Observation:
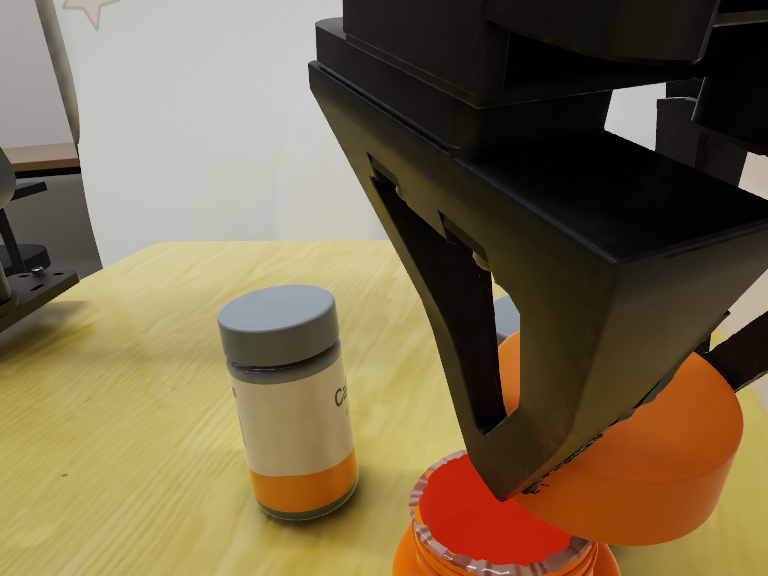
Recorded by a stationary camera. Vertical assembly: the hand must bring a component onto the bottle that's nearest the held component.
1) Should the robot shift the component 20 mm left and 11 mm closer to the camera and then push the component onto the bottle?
Not yet. Tilt the component's tail end 6° left and 9° farther from the camera, pivoting on its bottom. Then make that move, and guide it straight on.
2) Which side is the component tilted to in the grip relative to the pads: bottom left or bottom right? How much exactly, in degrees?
Hard to tell from this view: probably between 32° left and 8° right. I'd look again from closer, or from another side.
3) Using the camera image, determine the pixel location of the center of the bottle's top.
(500, 500)
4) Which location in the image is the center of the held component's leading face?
(594, 446)
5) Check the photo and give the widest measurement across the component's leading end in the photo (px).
249 px
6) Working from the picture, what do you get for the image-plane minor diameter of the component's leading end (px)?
161 px
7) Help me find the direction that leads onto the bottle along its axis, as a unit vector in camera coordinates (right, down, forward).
[0.09, 0.93, 0.36]
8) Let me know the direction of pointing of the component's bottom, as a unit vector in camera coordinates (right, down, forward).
[0.02, 0.86, 0.52]
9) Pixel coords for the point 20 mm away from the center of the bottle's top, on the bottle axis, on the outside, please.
(498, 422)
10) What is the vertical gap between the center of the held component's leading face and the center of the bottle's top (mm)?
8 mm
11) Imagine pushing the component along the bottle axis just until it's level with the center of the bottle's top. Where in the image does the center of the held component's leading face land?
(593, 474)
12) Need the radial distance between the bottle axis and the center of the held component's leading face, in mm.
23 mm
